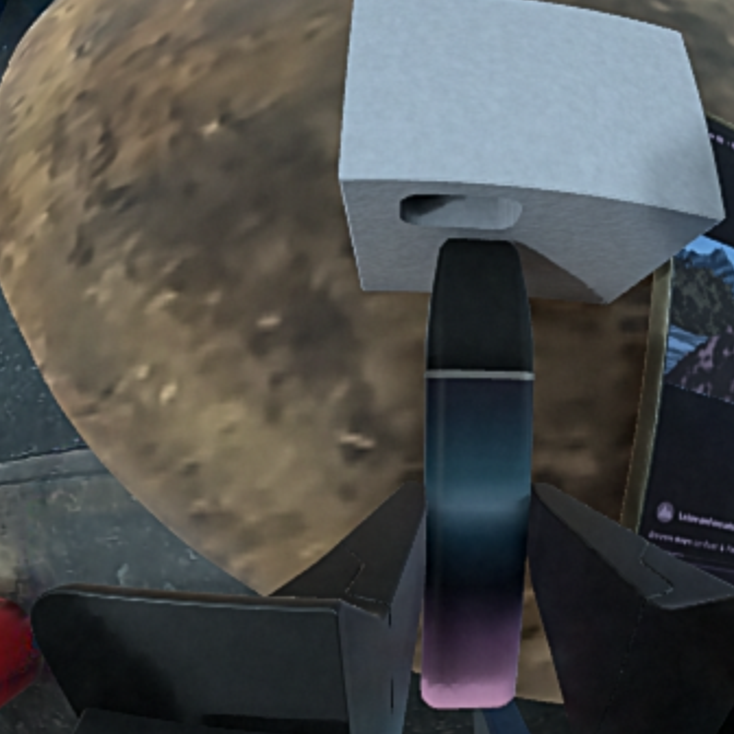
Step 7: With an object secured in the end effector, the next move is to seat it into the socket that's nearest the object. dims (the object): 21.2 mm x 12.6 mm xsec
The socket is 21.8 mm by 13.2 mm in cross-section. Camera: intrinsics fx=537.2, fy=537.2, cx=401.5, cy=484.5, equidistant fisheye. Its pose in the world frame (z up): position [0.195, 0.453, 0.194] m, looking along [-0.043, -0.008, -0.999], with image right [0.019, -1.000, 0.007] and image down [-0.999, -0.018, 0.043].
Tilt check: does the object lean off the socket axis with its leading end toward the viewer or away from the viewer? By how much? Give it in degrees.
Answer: 7° toward

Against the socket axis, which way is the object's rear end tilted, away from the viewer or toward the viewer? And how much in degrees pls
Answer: 7° away

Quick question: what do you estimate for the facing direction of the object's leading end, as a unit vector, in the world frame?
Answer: [0.99, 0.02, 0.13]

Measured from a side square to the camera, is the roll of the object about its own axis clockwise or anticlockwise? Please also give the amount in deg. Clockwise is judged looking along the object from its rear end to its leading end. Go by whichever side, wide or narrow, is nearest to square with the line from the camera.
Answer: 8° clockwise

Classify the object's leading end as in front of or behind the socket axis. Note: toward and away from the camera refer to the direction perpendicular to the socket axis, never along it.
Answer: behind

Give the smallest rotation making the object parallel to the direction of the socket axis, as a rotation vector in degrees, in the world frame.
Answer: [0, 7, -1]

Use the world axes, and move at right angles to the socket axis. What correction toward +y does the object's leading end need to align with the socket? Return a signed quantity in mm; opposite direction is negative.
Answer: 5.0

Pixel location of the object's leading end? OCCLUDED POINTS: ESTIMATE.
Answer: (478, 241)

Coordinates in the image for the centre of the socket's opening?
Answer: (459, 212)

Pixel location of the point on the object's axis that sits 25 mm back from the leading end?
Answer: (478, 363)

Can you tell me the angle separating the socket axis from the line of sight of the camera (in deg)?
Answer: 63

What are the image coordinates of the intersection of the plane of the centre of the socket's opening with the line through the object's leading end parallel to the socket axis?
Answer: (478, 238)

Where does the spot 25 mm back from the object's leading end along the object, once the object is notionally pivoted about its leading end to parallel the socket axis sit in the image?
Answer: (479, 361)
